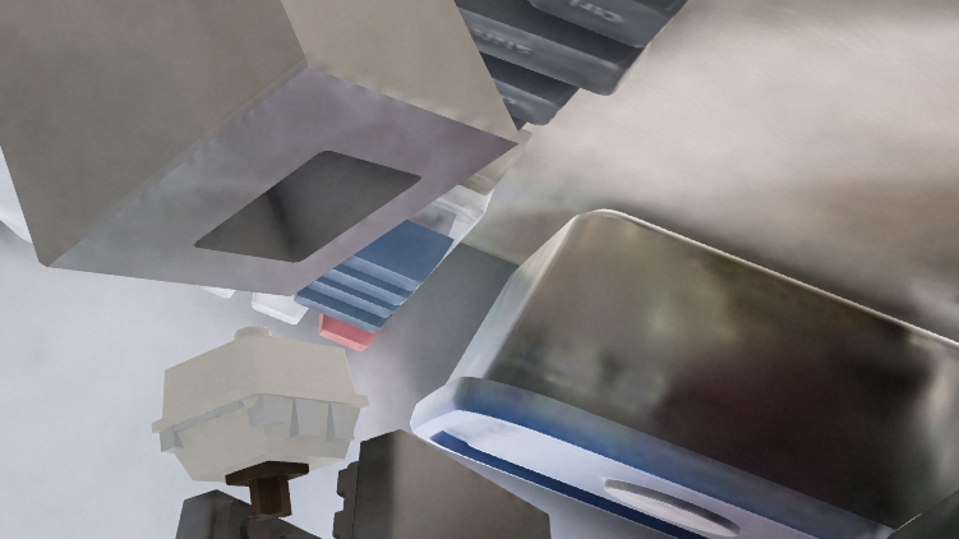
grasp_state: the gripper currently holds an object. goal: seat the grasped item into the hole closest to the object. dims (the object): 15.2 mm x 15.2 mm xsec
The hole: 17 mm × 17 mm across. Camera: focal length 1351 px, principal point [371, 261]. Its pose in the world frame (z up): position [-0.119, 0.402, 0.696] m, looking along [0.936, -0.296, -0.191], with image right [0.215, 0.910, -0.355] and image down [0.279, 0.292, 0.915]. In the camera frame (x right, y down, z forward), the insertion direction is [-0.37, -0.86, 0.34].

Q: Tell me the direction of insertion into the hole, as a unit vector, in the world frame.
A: [0.00, -0.69, -0.72]
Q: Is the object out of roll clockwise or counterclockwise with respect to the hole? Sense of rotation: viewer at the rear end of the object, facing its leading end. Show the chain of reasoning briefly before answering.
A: Across its leading end, its midline runs from [237, 328] to [265, 333]
Matched to the hole, that would run from [238, 327] to [263, 333]
So it's rolled about 7° counterclockwise
Final answer: counterclockwise
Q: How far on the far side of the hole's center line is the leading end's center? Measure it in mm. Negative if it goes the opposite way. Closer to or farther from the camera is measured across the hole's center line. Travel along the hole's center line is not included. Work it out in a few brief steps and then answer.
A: Leading end at [251, 330], hole at [310, 210]
Gap along the axis ≈ 6.6 mm
Pushed straight in, it lands at [228, 272]
Its miss has a component of 27.1 px away from the camera
Scale that way ≈ 3.92 px/mm
Offset = 27.1 / 3.92 = 6.9 mm
Final answer: 6.9
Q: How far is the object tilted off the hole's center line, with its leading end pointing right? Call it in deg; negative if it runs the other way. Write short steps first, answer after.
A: Leading end at [251, 330]
10 mm back along its center line: [262, 430]
If it were straight, that would be at [287, 423]
The difference has a component of 25.4 px left
At about 10.54 px/mm, that's 25.4 / 10.54 = 2.4 mm
Its rear end leans asin(2.4 / 10) = 14° that way, so its leading end points right
Final answer: 14
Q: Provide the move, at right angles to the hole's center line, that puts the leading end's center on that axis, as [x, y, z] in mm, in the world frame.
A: [-5.3, 7.6, -7.3]
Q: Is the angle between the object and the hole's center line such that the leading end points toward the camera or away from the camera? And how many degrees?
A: 1 degree toward
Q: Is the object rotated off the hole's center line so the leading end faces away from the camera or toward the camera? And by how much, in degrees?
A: 1 degree toward
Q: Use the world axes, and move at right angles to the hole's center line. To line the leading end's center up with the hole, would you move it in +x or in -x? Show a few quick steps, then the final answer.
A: Move right ≈ 9.6 mm, along [0.16, 0.71, -0.68]
Move away from the camera ≈ -6.9 mm, along [0.99, -0.11, 0.11]
x: 9.6 × 0.16 + -6.9 × 0.99 = -5.3 mm
Final answer: -x
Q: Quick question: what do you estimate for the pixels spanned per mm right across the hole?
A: 10.5
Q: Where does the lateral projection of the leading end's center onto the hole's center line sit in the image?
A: [335, 270]
